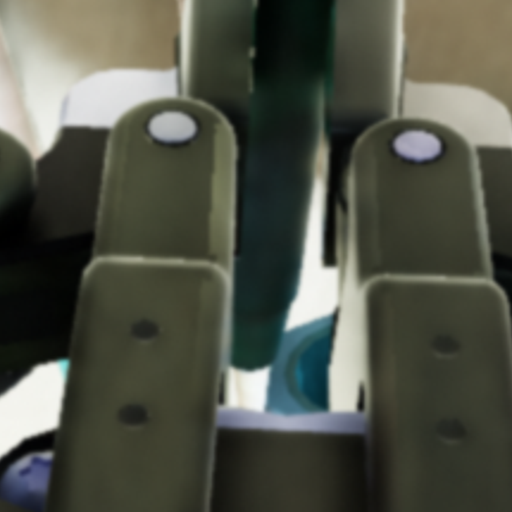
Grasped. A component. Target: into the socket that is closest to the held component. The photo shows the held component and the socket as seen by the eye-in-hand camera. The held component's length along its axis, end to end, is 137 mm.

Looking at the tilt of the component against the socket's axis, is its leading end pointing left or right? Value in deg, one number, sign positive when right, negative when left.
-8.2
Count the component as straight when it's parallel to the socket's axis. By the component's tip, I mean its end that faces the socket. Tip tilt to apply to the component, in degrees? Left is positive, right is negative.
-8.2°
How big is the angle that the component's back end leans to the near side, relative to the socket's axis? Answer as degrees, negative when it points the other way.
5.4
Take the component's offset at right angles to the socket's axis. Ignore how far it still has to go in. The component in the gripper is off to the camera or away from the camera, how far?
Away from the camera, 1 mm.
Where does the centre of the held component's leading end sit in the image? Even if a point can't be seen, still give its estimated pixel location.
[249, 348]
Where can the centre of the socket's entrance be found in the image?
[353, 370]
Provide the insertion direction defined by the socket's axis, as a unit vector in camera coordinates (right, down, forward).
[0.03, 0.72, 0.69]
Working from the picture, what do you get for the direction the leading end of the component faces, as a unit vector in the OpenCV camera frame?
[-0.12, 0.66, 0.74]
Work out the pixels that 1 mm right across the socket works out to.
6.9
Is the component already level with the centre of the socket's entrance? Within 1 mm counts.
no
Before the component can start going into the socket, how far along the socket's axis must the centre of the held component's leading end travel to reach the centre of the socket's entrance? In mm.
5 mm
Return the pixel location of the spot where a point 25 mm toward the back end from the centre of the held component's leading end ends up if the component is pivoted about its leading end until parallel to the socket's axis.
[235, 217]
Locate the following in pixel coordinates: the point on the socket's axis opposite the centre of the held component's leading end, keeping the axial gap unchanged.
[352, 346]
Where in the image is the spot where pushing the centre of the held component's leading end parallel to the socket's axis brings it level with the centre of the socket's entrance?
[251, 372]
